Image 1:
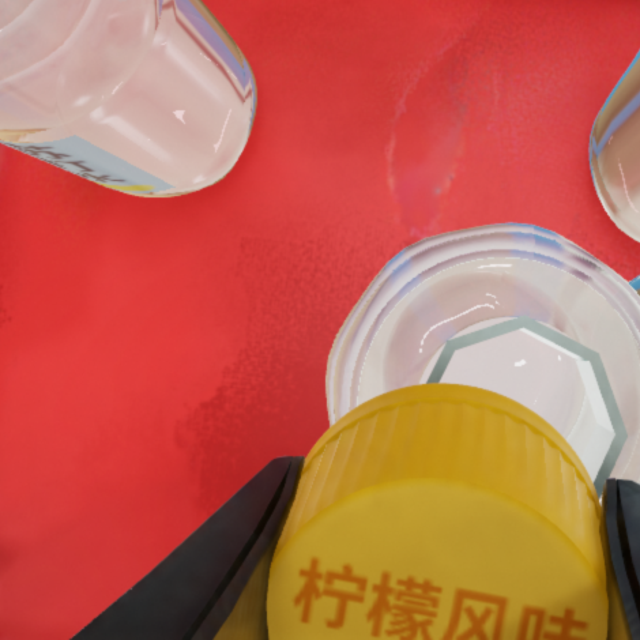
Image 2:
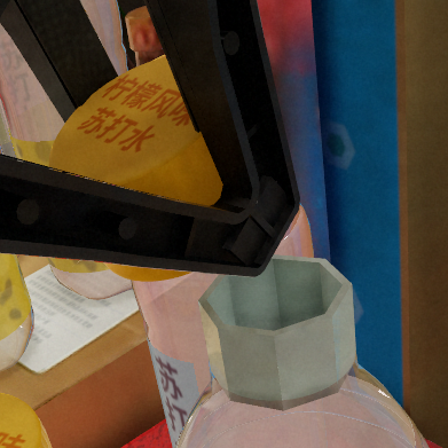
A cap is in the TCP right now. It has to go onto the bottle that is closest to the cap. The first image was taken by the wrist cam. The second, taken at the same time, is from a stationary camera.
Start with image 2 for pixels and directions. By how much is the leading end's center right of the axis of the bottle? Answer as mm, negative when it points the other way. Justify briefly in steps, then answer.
Leading end at (184, 208), bottle at (273, 292)
Gap along the axis ≈ 18.4 mm
Pushed straight on, it lands at (202, 303)
Its miss has a component of 72.0 px left
Scale that way ≈ 5.88 px/mm
Offset = 72.0 / 5.88 = 12.2 mm
Final answer: -12.2

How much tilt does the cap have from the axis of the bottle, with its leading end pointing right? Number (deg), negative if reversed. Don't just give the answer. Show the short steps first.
Leading end at (184, 208)
10 mm back along its center line: (158, 162)
If it were straight, that would be at (174, 150)
The difference has a component of 16.3 px left
At about 6.52 px/mm, that's 16.3 / 6.52 = 2.5 mm
Its rear end leans asin(2.5 / 10) = 14° that way, so its leading end points right
Final answer: 14

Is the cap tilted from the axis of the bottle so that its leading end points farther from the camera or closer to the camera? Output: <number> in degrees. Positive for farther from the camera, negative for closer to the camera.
11
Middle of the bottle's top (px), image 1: (518, 426)
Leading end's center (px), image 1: (443, 535)
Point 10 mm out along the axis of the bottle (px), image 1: (524, 435)
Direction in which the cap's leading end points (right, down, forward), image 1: [0.06, -0.10, 0.99]
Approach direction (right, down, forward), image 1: [0.02, 0.21, 0.98]
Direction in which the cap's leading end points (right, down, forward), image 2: [0.47, 0.60, 0.65]
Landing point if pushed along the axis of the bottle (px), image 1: (446, 504)

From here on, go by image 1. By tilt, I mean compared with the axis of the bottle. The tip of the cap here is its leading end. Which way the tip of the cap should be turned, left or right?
It should be turned to the left.
